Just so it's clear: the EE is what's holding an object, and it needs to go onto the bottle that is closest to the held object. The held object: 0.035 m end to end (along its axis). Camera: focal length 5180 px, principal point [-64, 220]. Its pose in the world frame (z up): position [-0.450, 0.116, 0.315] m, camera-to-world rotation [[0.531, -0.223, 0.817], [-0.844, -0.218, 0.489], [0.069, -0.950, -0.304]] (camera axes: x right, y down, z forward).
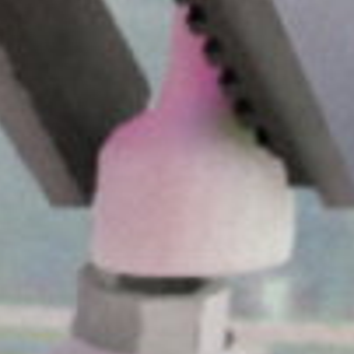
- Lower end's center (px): [189, 266]
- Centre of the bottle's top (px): [154, 277]
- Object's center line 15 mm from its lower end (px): [197, 90]
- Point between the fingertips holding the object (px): [220, 142]
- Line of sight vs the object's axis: 77°
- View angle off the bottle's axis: 72°
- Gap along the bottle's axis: 1 mm
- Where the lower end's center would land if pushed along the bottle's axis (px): [188, 280]
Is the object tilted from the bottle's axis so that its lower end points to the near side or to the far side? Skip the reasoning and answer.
Near side
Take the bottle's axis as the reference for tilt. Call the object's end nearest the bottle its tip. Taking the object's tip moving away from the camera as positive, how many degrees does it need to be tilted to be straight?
5°
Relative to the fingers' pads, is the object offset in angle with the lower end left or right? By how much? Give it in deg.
Left, 7°
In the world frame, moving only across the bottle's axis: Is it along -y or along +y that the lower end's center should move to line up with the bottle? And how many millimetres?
+y, 3 mm
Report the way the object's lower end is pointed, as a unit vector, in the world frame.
[-0.05, -0.08, -1.00]
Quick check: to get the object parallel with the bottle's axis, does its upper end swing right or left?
Right
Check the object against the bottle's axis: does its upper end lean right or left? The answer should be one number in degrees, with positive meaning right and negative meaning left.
-2
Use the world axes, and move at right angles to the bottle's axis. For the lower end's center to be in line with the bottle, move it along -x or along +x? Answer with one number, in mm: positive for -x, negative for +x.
1
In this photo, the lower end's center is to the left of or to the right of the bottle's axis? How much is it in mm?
Right, 3 mm
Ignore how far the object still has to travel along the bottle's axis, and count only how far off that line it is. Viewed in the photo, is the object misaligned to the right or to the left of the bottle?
Right
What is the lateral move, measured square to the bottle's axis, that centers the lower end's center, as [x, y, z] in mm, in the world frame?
[-1.4, 2.6, 0.0]
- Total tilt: 5°
